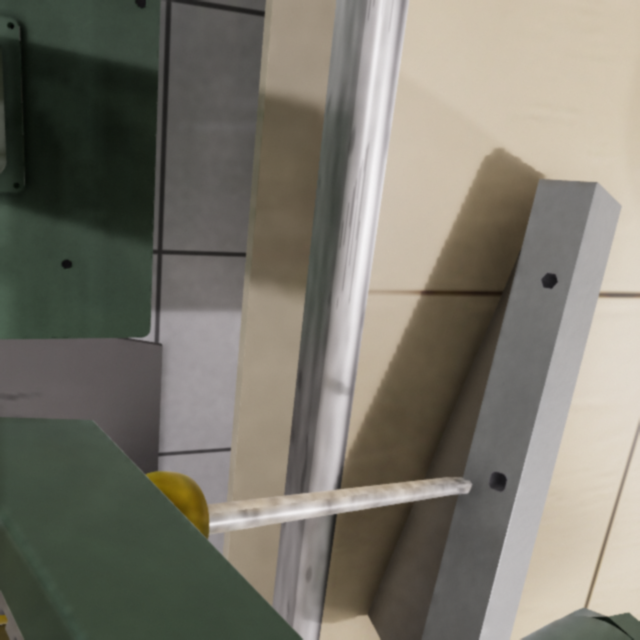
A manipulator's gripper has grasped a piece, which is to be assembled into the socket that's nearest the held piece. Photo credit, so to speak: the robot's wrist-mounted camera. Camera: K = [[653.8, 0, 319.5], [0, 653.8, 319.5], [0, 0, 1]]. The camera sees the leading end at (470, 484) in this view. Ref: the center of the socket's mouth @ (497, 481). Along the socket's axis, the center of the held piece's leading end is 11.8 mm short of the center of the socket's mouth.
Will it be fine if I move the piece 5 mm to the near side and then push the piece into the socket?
Yes. It's already straight, so go ahead.

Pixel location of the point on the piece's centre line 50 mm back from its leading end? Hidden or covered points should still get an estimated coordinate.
(390, 495)

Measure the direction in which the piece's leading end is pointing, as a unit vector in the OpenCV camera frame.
[0.62, 0.14, 0.77]

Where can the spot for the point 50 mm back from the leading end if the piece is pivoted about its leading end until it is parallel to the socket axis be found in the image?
(388, 493)

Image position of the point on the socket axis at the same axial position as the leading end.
(482, 483)

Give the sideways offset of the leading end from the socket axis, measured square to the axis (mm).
5 mm
